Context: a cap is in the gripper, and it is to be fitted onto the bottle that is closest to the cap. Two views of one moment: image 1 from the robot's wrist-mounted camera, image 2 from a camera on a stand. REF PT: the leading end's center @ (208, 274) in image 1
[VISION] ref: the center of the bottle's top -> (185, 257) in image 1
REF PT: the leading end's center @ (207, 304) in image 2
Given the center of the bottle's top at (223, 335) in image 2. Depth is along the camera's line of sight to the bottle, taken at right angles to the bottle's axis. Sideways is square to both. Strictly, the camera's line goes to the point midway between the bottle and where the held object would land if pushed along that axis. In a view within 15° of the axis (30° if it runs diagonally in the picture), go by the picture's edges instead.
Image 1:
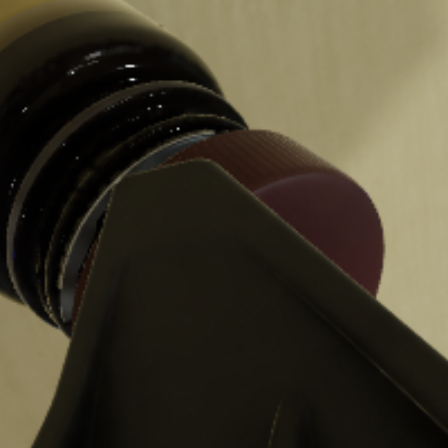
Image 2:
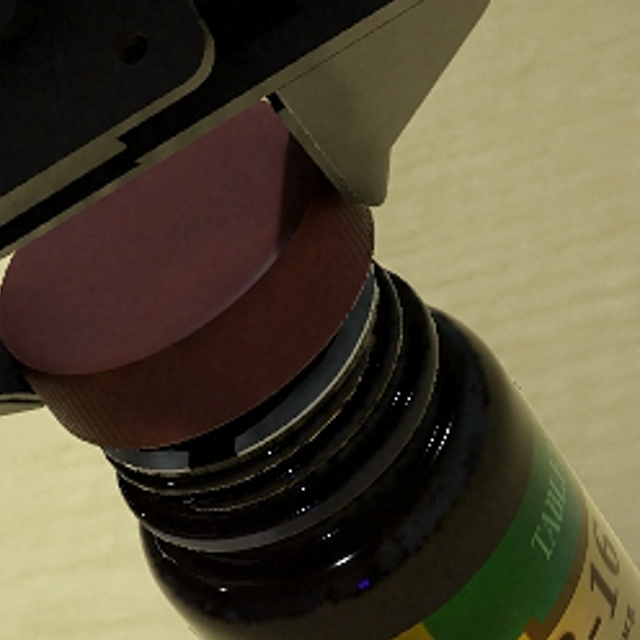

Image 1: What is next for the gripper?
Swing the cap's back end 3° toward the bottom of the picture, pivoting on its leading end. Shift the cap 0.05 cm to the near side. Then guide it straight on.
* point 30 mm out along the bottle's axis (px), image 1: (338, 404)
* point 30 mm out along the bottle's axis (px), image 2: (81, 147)
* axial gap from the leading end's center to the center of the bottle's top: 0.44 cm
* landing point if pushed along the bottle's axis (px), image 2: (227, 330)
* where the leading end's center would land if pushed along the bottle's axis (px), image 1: (189, 256)
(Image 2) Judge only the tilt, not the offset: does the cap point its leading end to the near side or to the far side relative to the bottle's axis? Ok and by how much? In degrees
near side, 3°
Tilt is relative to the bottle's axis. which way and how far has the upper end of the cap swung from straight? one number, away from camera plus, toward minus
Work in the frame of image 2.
+3°
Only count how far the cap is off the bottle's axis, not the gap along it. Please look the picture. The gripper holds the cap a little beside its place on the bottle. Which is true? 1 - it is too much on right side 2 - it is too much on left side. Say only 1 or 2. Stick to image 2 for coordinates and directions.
1
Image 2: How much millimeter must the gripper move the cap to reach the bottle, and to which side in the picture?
0.6 mm to the left
